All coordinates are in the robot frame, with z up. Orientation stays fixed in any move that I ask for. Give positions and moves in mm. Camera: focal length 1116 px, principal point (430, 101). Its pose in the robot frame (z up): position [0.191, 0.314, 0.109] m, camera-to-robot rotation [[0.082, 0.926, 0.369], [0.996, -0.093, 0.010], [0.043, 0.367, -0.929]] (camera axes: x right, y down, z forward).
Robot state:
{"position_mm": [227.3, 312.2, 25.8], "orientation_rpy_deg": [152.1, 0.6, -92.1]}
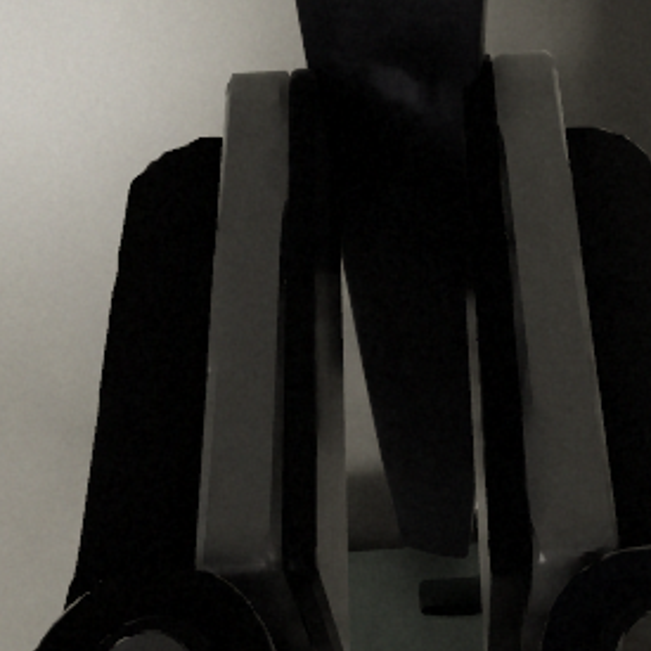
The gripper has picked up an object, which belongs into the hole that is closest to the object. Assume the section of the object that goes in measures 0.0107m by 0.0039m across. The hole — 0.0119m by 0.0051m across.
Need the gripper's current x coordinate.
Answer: 227.3 mm
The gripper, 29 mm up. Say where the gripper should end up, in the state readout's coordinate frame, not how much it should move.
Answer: [227.3, 312.2, 54.8]
